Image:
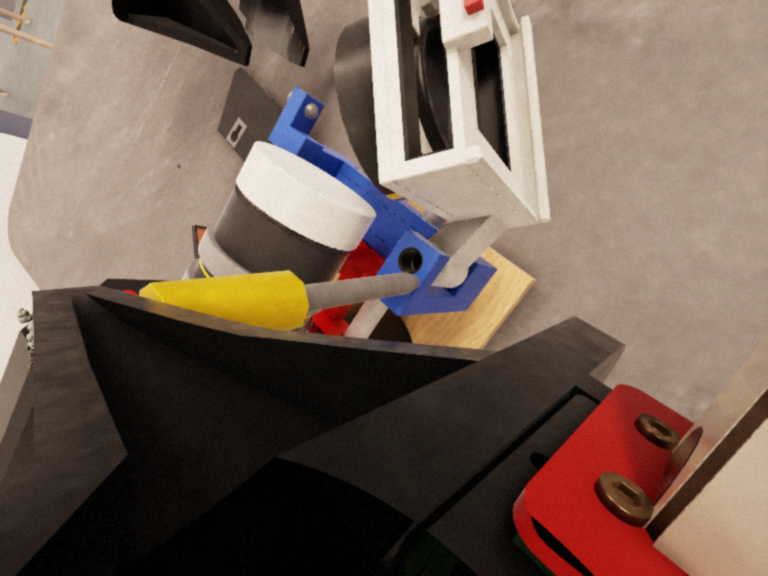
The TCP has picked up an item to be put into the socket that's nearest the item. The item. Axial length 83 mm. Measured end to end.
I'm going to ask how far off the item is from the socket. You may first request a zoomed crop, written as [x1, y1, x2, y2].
[340, 210, 460, 330]
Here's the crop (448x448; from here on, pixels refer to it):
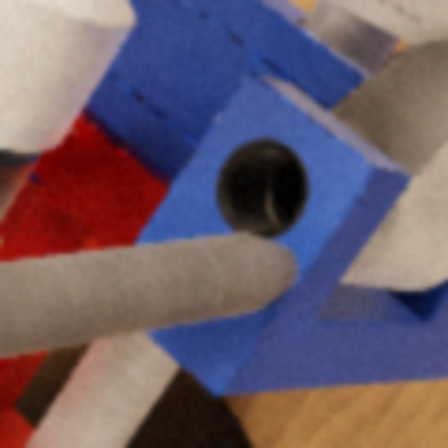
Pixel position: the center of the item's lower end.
(280, 266)
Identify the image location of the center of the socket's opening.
(262, 189)
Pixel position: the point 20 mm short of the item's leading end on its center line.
(131, 290)
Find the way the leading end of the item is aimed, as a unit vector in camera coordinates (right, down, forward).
[0.66, -0.10, 0.75]
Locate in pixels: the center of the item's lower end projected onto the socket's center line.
(254, 188)
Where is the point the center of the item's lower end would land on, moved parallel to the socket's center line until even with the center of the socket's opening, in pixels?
(288, 267)
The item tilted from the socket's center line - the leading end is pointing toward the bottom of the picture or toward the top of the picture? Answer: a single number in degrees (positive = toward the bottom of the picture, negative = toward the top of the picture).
-8
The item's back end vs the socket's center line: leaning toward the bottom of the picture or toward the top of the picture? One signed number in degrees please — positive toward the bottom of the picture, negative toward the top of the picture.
8
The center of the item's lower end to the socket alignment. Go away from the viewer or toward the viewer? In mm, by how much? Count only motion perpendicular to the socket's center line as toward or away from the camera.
Away, 3.5 mm
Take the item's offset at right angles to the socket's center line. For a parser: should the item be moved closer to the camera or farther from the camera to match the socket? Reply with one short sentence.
It should be moved farther from the camera.
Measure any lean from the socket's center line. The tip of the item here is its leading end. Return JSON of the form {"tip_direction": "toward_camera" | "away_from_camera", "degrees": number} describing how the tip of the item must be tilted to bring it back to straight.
{"tip_direction": "away_from_camera", "degrees": 11}
